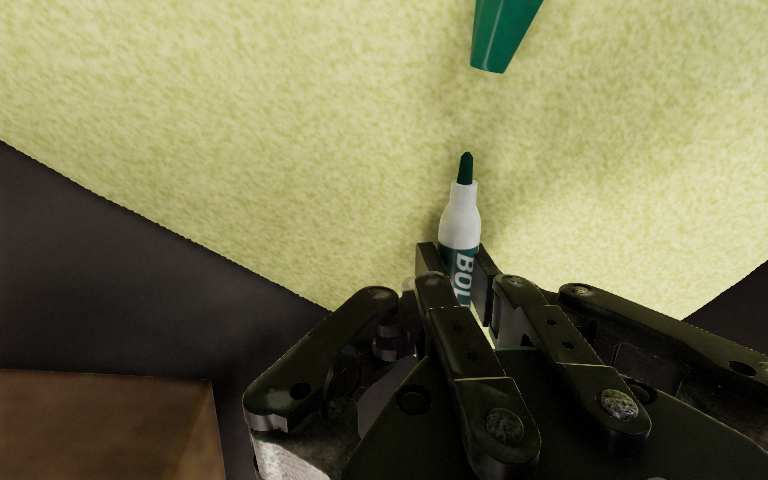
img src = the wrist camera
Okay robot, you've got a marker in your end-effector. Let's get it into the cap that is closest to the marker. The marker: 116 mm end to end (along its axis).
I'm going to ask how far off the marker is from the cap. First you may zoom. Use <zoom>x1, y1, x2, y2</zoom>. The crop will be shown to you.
<zoom>380, 10, 600, 230</zoom>
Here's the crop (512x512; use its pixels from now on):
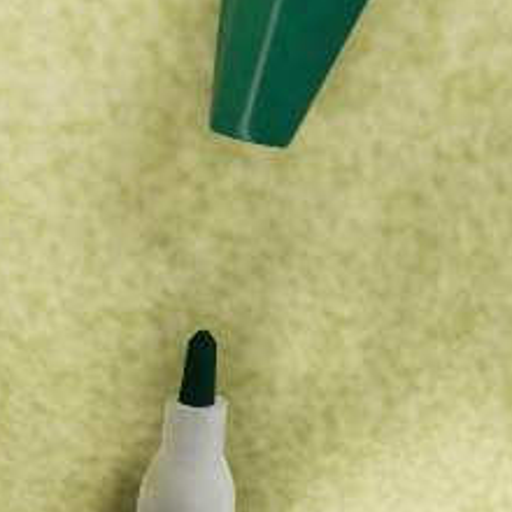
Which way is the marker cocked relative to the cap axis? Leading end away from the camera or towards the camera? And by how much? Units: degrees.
1 degree away
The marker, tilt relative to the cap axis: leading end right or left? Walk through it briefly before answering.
Leading end at [203, 330]
20 mm back along its center line: [192, 445]
If it were straight, that would be at [169, 440]
The difference has a component of 22.9 px right
At about 5.81 px/mm, that's 22.9 / 5.81 = 3.9 mm
Its tail end leans asin(3.9 / 20) = 11° that way, so its leading end points left
=> left
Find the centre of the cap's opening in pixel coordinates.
[247, 138]
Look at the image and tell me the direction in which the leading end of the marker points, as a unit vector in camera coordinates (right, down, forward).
[0.00, -0.88, -0.47]
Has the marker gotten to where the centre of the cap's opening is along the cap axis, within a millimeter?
no
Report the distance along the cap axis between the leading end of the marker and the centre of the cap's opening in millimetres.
28.5 mm
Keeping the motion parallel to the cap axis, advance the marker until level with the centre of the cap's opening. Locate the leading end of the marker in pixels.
[262, 142]
